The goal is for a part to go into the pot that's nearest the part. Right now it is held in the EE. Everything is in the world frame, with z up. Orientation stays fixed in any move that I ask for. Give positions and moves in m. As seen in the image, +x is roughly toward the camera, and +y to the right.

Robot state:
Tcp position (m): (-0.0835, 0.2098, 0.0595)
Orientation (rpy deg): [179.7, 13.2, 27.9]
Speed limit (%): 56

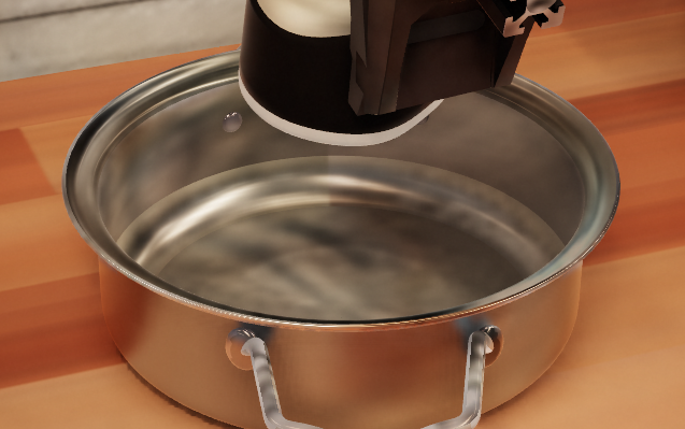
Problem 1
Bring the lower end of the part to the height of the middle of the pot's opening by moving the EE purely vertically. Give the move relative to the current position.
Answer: (0.0000, 0.0000, -0.0165)
